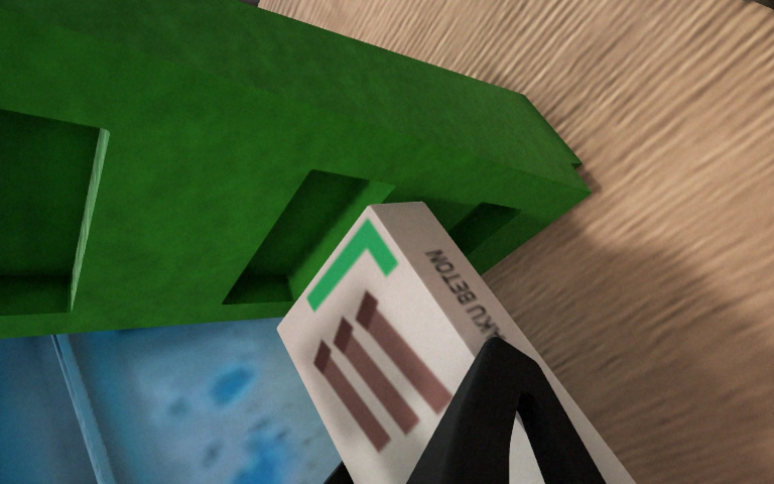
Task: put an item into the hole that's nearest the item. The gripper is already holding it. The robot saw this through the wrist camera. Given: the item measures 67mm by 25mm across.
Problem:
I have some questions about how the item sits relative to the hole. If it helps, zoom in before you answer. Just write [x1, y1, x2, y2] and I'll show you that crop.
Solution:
[100, 14, 570, 484]
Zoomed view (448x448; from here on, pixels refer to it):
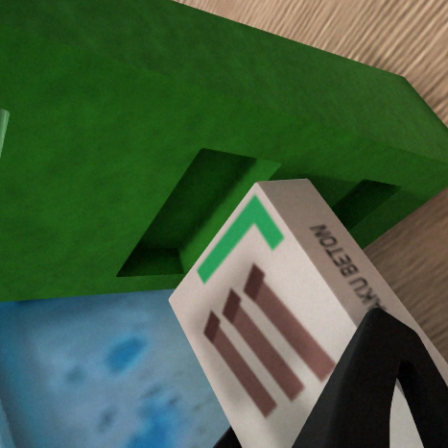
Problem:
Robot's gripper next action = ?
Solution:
Swing the item's back end 11° left and 4° towards the camera, pivoting on its leading end. Shift the item 11.6 mm left and 8.4 mm towards the camera. Then guide it straight in.
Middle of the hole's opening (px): (191, 225)
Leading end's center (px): (232, 242)
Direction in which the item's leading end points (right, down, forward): [-0.52, -0.77, 0.36]
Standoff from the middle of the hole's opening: 7.0 mm
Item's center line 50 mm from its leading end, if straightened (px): (282, 386)
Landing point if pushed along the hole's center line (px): (226, 226)
